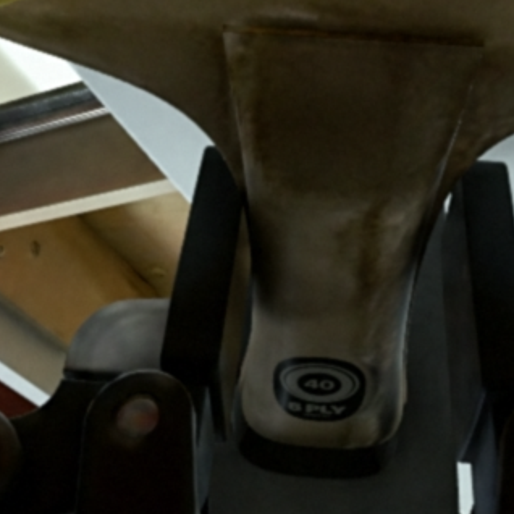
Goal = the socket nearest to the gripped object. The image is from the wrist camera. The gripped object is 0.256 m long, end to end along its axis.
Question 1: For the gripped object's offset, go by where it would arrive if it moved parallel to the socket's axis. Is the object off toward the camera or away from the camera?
away from the camera

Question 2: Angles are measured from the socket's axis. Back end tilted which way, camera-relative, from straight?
Toward the camera.

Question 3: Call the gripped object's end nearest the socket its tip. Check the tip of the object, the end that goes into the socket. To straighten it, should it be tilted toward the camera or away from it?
Toward the camera
